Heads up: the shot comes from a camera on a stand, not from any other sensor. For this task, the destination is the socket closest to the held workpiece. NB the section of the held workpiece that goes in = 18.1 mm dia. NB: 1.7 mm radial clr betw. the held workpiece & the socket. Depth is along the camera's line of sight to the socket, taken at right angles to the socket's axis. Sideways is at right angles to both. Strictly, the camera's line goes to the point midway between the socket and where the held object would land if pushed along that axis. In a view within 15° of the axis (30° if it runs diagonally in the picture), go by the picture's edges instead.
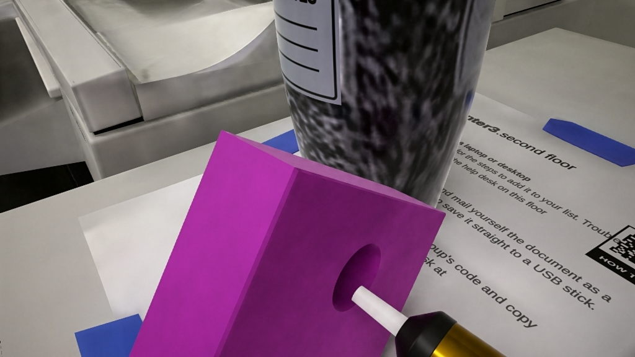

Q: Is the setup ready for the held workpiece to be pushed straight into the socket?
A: Not yet. Swing the held workpiece's rear end 4° toward the top of the picture and 9° nearer to the camera, pivoting on its leading end. Shift the held workpiece 3.6 mm toward the top of the picture and 1.9 mm further from the camera. Then guide it straight in.

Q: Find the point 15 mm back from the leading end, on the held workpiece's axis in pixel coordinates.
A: [402, 328]

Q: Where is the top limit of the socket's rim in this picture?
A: [377, 245]

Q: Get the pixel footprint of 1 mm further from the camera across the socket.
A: 1.5

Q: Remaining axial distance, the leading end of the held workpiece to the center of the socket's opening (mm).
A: 3.1 mm

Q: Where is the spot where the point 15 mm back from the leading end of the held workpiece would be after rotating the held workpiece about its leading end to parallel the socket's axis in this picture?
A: [403, 323]

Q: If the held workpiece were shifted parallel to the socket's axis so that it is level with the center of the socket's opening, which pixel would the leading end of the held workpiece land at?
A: [348, 287]
